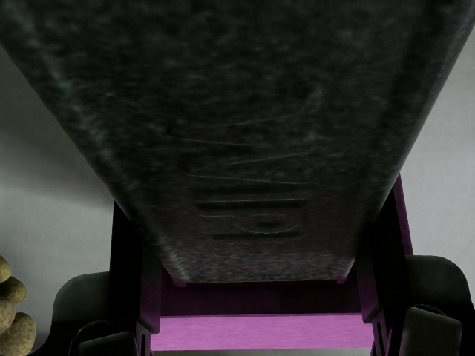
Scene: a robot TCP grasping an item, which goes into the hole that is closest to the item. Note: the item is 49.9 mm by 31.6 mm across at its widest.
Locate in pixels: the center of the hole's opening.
(258, 232)
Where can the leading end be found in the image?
(258, 230)
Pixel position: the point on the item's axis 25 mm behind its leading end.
(255, 199)
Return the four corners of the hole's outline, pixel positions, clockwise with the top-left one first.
(177, 187), (337, 182), (348, 283), (171, 287)
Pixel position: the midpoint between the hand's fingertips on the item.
(251, 155)
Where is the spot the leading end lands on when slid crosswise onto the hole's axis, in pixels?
(257, 230)
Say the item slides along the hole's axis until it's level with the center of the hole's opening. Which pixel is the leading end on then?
(258, 233)
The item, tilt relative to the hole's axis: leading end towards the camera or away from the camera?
away
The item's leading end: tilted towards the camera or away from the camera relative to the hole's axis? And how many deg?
4° away
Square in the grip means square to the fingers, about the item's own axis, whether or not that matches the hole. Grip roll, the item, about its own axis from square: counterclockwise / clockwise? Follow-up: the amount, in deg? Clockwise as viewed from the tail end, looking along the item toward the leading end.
1° clockwise
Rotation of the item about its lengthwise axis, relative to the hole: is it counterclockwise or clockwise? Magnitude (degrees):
0°
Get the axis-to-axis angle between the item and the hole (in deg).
4
